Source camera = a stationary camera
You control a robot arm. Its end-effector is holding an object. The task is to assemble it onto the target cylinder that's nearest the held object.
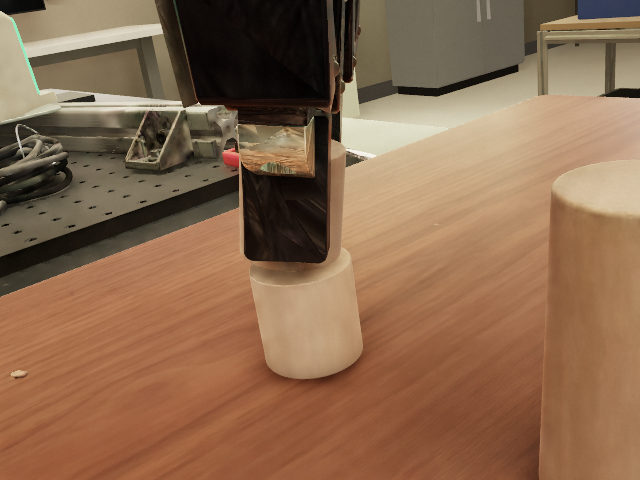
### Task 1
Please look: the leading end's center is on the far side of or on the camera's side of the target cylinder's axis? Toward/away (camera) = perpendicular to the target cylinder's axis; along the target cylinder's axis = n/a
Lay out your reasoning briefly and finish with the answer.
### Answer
Leading end at (290, 249), target cylinder at (299, 262)
Gap along the axis ≈ 2.8 mm
Pushed straight on, it lands at (291, 258)
Its miss has a component of 4.5 px away from the camera
Scale that way ≈ 1.37 px/mm
Offset = 4.5 / 1.37 = 3.3 mm
Answer: Far side
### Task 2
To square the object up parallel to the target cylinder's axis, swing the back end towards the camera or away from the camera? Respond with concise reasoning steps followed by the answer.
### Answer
If it were straight, the object would be seen about 68° from end-on
It's seen about 66° from end-on
Its back end leans 68 - 66 = 2° towards the camera, so its leading end points away from the camera
Answer: Away
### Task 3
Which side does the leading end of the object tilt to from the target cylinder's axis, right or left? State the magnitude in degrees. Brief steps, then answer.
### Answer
Leading end at (290, 249)
10 mm back along its center line: (290, 216)
If it were straight, that would be at (285, 216)
The difference has a component of 5.8 px right
At about 3.62 px/mm, that's 5.8 / 3.62 = 1.6 mm
Its back end leans asin(1.6 / 10) = 9° that way, so its leading end points left
Answer: 9 degrees left
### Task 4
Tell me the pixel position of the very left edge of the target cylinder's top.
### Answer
(248, 270)
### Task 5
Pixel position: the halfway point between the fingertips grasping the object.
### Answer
(296, 234)
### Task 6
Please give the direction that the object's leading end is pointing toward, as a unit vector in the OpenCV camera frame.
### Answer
[-0.03, 0.92, 0.39]
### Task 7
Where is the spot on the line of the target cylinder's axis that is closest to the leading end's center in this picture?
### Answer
(298, 253)
